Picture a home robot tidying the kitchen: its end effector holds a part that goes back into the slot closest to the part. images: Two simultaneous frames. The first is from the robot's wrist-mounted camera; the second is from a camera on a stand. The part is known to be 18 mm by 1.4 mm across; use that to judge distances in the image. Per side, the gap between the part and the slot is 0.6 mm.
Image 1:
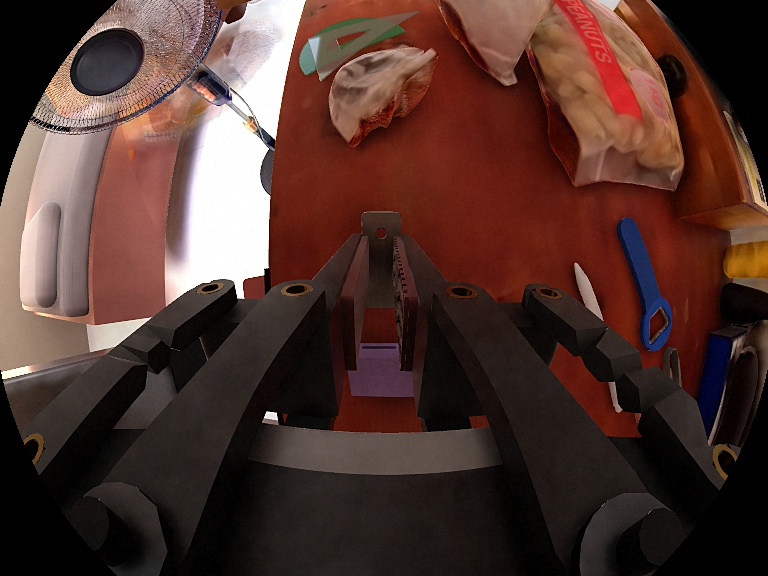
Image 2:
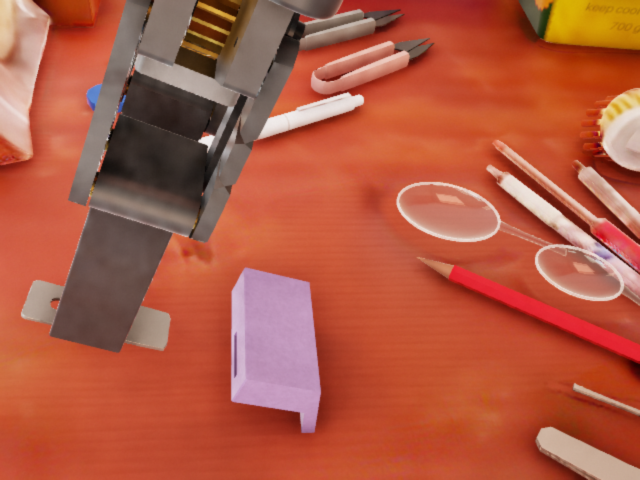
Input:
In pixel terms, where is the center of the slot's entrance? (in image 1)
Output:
(379, 347)
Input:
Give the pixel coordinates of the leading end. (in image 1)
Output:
(380, 307)
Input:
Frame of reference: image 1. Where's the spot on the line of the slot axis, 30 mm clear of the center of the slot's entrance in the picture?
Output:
(375, 298)
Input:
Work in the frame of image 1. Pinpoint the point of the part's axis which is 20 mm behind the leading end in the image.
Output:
(380, 270)
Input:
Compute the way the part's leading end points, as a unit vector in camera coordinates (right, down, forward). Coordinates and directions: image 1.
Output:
[-0.01, 0.93, 0.37]
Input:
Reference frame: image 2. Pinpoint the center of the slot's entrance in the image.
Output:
(235, 354)
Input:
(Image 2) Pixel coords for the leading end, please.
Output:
(168, 332)
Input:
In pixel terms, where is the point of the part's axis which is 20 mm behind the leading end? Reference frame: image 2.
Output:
(111, 318)
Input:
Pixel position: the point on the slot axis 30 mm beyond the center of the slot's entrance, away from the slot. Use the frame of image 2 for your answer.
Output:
(154, 339)
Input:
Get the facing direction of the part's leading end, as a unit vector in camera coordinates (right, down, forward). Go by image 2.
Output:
[0.91, 0.28, 0.32]
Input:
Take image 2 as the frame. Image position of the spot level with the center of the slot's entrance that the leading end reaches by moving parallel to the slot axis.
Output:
(237, 345)
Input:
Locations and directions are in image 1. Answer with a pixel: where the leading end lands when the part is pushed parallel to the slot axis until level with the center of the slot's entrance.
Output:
(383, 349)
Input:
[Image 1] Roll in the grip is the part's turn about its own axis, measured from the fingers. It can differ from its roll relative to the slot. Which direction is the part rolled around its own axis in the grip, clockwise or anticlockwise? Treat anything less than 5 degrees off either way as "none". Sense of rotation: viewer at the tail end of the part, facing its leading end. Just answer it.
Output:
none
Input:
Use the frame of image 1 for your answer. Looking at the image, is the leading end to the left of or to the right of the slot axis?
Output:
Right
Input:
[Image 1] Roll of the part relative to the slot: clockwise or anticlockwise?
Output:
Anticlockwise
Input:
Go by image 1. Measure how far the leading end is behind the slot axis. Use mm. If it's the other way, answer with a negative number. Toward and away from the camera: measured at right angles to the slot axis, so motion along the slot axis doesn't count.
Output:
-2.5
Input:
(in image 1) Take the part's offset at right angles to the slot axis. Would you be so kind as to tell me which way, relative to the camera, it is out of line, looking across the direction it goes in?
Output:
Toward the camera
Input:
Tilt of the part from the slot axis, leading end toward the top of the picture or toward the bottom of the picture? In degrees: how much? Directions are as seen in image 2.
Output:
Down, 3 degrees
